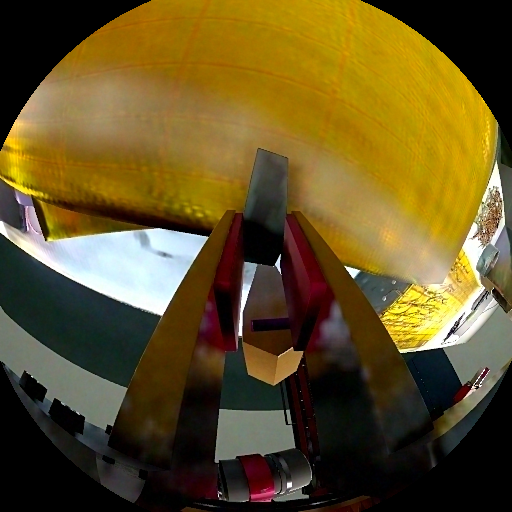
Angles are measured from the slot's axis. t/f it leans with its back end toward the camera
false
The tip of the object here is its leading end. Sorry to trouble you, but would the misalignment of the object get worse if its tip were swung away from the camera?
No
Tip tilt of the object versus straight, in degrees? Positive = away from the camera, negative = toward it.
-5°
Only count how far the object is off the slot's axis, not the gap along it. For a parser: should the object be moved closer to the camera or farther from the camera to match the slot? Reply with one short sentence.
It should be moved closer to the camera.
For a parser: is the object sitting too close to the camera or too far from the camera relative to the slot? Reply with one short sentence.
It is too far from the camera.
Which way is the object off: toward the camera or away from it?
Away from the camera, 8.2 mm.
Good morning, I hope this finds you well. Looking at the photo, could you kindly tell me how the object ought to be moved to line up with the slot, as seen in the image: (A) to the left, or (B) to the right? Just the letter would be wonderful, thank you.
B
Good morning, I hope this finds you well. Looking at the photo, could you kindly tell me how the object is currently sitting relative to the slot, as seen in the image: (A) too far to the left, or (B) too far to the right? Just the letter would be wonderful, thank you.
A
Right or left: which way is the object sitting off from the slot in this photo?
left
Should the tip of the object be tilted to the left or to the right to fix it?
The tip should be tilted to the right.
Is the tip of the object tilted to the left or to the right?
The tip is tilted to the left.
